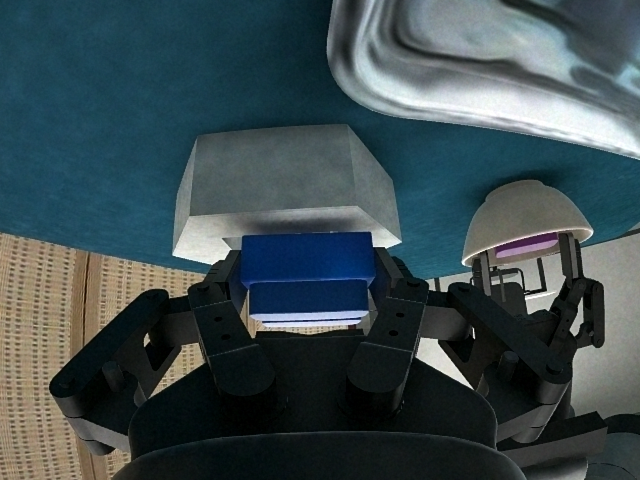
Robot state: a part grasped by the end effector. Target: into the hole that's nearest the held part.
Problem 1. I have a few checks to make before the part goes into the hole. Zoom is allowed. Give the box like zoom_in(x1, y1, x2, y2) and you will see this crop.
zoom_in(160, 60, 470, 370)
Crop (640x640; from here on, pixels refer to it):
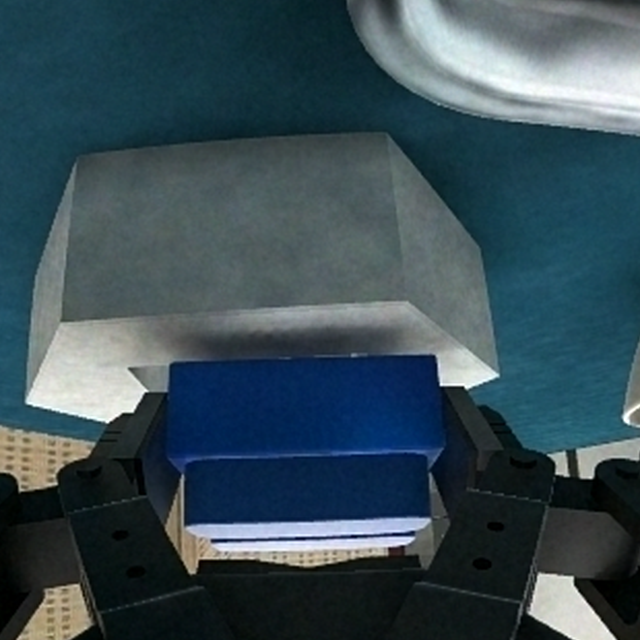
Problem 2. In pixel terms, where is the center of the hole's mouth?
(256, 392)
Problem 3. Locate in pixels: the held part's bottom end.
(305, 400)
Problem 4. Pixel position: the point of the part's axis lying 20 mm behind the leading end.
(307, 474)
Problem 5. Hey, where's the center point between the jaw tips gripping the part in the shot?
(305, 430)
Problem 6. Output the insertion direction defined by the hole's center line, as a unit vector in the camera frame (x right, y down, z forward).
[-0.07, -0.96, 0.28]
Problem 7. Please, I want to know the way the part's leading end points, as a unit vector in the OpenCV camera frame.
[-0.04, -0.93, 0.36]
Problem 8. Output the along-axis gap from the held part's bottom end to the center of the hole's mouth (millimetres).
9.4
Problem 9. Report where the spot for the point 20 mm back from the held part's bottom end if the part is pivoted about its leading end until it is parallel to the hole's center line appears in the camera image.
(309, 475)
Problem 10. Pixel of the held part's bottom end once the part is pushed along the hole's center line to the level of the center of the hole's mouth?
(303, 366)
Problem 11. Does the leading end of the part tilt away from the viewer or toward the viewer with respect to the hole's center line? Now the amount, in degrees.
4.6° away
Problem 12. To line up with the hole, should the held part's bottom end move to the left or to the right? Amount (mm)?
13.8 mm left
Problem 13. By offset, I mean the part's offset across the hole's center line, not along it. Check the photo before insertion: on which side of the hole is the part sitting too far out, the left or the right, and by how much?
The right, 13.8 mm
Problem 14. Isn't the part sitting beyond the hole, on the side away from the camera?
No
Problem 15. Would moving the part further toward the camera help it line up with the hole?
No
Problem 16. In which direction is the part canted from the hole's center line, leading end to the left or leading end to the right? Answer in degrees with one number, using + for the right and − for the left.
1.9
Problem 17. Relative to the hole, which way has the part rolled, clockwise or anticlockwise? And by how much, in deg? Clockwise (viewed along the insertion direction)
0.0°
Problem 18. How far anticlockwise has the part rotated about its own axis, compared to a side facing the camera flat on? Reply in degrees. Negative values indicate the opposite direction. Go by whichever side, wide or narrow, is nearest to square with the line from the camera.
0.8
